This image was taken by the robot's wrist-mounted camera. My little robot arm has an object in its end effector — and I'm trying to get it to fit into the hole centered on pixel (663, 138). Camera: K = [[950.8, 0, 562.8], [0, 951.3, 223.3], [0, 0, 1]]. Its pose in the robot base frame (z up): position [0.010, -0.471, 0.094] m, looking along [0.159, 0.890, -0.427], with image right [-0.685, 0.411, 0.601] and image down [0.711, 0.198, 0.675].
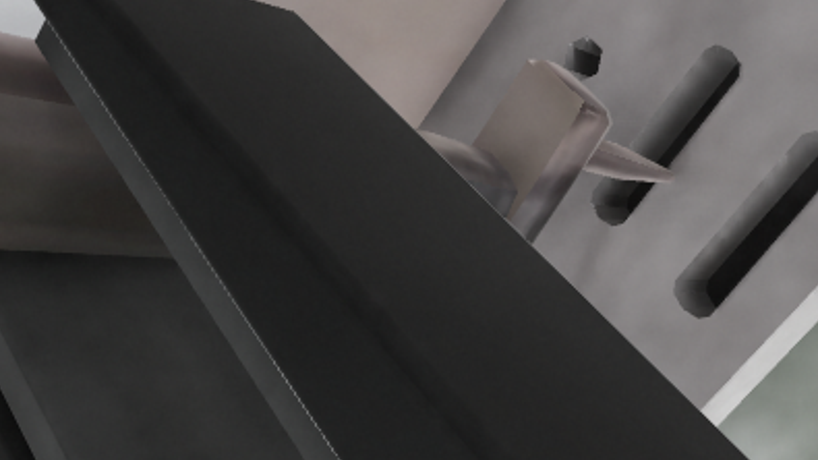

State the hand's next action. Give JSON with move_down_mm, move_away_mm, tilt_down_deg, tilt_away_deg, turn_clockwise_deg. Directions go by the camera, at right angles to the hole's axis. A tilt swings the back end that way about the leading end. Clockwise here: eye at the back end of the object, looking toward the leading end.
{"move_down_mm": -15.5, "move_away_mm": -4.4, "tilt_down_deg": 2, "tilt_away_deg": -4, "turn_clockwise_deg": 0}

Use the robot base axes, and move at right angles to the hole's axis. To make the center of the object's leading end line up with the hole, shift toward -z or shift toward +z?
-z

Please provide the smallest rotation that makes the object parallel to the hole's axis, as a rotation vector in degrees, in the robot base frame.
[-4, -1, 0]

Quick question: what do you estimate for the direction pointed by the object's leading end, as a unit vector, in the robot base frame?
[-0.21, 0.98, 0.08]

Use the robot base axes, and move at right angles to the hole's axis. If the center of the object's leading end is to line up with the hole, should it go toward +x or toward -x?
-x

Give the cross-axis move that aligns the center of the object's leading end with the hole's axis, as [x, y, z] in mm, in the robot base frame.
[-15.0, -3.2, -4.9]
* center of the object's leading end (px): x=618, y=241
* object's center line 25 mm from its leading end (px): x=508, y=225
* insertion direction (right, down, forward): [0.54, 0.05, 0.84]
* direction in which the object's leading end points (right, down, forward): [0.59, 0.10, 0.80]
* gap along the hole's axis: 0.3 mm
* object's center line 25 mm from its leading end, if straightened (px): x=516, y=235
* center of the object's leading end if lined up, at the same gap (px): x=662, y=138
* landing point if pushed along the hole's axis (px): x=619, y=241
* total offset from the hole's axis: 16.1 mm
